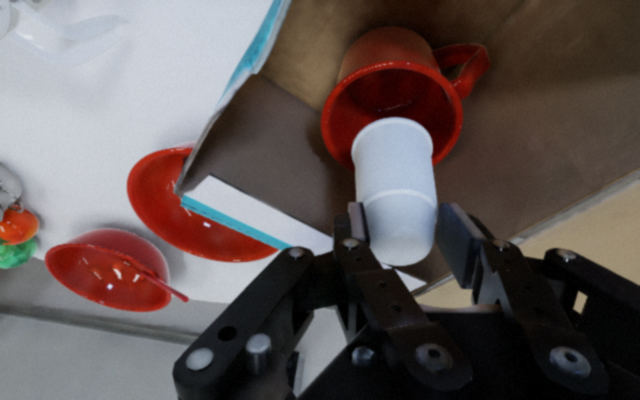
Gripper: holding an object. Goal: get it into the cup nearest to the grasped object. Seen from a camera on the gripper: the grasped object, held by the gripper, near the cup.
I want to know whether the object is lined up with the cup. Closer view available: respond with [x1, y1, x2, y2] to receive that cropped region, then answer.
[180, 0, 520, 340]
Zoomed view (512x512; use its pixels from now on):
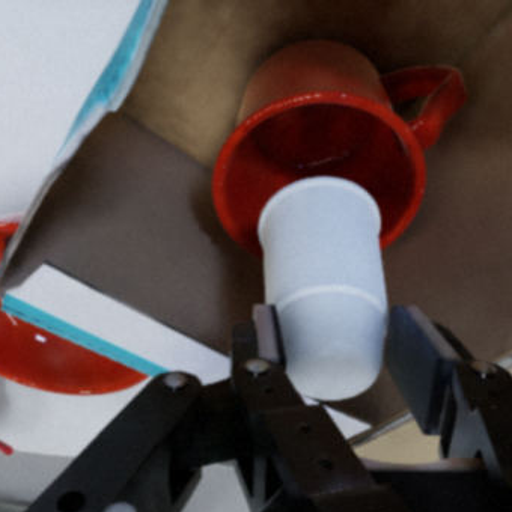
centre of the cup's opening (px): (315,194)
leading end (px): (318,225)
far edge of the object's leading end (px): (320,268)
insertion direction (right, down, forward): [0.11, -0.71, 0.70]
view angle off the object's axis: 38.9°
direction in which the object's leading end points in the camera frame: [0.08, -0.73, 0.68]
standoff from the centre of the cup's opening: 30.9 mm
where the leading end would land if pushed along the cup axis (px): (315,180)
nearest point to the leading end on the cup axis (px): (317,239)
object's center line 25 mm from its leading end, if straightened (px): (320,268)
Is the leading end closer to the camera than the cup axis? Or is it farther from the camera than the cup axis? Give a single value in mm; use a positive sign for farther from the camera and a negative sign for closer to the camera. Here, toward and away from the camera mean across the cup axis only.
-7.2
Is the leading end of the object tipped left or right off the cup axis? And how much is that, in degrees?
1.2° left
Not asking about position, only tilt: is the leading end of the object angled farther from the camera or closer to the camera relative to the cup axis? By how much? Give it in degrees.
1.5° closer
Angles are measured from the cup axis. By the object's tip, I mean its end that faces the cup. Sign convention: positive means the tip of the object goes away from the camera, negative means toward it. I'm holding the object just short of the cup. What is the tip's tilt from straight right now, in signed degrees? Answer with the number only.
-1.5
